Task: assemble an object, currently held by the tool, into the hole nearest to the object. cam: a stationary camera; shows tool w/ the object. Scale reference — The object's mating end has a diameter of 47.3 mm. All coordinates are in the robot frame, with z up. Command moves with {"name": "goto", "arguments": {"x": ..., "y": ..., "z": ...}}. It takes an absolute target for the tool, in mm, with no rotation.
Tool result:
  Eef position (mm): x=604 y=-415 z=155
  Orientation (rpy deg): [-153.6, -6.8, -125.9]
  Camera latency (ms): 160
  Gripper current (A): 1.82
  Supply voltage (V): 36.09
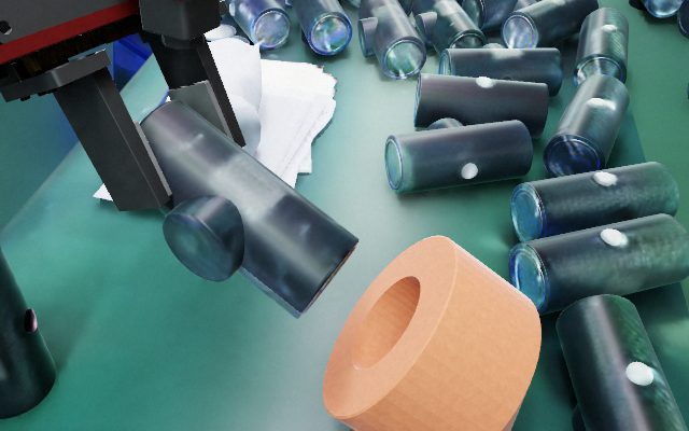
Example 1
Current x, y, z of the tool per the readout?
x=604 y=-415 z=155
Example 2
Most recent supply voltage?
36.09 V
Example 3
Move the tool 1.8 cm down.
{"name": "goto", "arguments": {"x": 604, "y": -415, "z": 137}}
